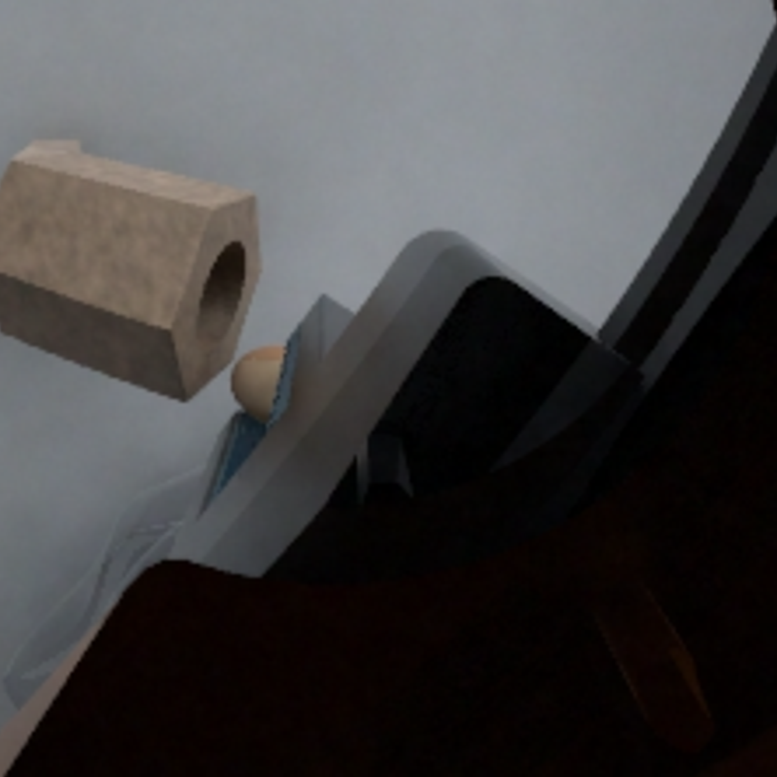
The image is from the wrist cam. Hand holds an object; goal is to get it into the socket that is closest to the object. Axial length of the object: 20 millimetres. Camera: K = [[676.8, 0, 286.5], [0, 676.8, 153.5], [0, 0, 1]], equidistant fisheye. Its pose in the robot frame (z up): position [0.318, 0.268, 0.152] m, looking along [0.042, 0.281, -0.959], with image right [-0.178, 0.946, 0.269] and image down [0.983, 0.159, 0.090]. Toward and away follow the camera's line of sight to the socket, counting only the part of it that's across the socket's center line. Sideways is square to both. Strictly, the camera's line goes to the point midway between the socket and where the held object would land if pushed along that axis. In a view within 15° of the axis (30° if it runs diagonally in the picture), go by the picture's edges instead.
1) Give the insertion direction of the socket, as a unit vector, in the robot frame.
[0.00, -0.84, -0.55]

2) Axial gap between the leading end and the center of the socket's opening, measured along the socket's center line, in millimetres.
3.0 mm

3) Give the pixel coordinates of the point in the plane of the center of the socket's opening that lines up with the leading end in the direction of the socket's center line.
(216, 365)

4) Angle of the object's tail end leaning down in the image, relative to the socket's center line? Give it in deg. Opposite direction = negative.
1

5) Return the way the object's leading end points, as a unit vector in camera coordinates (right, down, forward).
[-0.93, -0.18, 0.33]

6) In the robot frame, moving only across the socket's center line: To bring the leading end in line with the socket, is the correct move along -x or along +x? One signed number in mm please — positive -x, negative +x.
12.2

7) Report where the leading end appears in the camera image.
(233, 371)

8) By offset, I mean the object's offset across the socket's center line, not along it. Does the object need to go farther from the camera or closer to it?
Closer to the camera, by 6.2 mm.

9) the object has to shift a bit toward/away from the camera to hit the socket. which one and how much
toward, 6.2 mm

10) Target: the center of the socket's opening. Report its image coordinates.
(222, 295)

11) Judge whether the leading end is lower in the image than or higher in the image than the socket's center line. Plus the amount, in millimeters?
10.8 mm lower

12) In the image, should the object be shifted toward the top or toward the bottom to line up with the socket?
Toward the top
